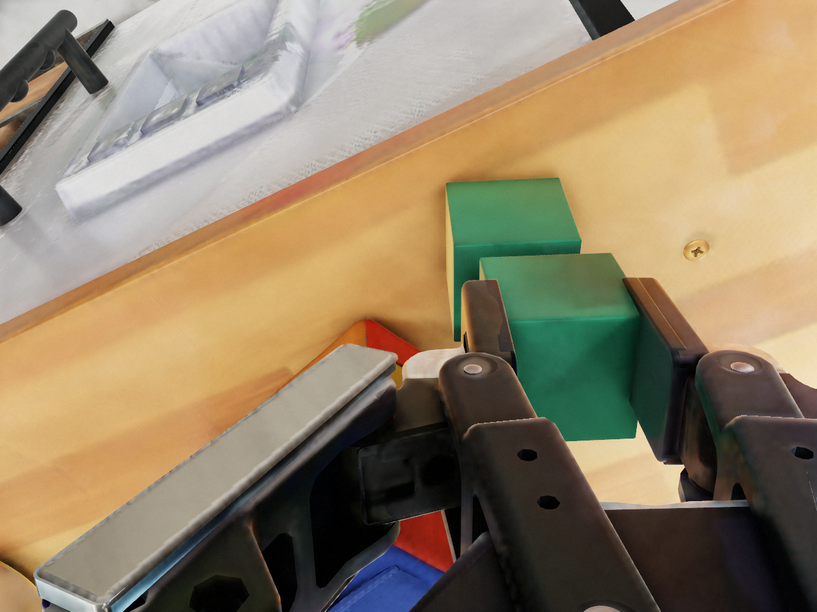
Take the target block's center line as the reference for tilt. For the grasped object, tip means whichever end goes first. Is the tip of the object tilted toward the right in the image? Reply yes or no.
no
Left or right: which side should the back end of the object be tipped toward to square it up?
Left
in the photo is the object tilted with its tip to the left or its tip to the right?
left
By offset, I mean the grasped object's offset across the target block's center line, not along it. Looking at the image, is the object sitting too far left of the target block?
No
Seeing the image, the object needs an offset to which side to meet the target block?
The left
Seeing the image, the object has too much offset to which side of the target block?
The right
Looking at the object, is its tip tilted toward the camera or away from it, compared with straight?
away
